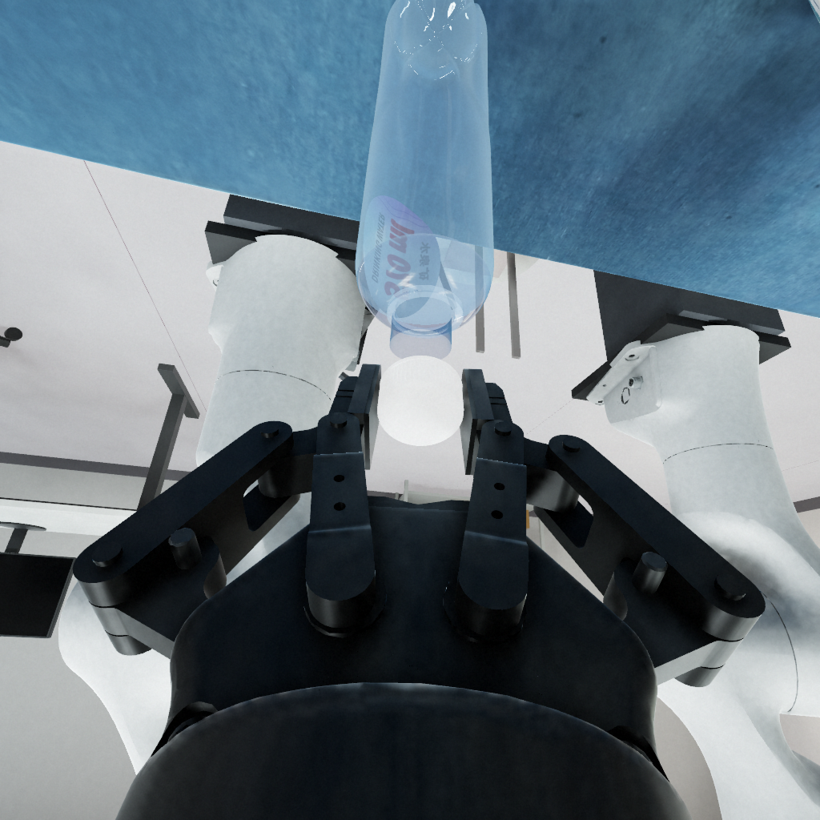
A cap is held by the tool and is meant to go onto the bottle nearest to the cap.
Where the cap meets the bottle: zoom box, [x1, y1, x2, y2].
[310, 220, 550, 460]
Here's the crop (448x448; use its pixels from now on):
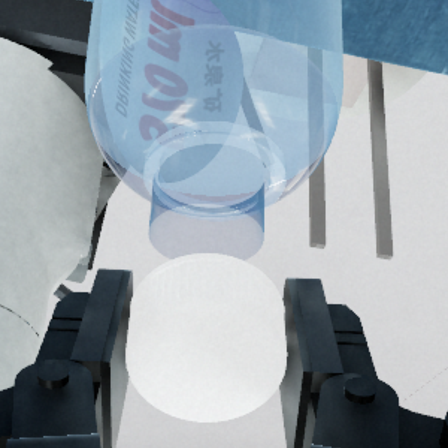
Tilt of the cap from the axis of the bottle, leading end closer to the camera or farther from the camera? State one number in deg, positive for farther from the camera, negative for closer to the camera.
26
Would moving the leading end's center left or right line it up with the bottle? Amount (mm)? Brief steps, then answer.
Leading end at [206, 319], bottle at [214, 181]
Gap along the axis ≈ 34.0 mm
Pushed straight on, it lands at [213, 182]
Its miss has a component of 1.1 px left
Scale that way ≈ 4.52 px/mm
Offset = 1.1 / 4.52 = 0.2 mm
Final answer: right, 0.2 mm
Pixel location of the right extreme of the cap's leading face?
[284, 322]
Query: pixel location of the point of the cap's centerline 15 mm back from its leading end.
[206, 366]
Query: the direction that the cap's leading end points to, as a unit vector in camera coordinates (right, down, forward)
[0.03, -0.63, 0.78]
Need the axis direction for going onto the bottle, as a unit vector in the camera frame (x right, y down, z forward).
[0.05, -0.91, 0.42]
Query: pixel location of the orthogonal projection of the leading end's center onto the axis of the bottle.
[208, 318]
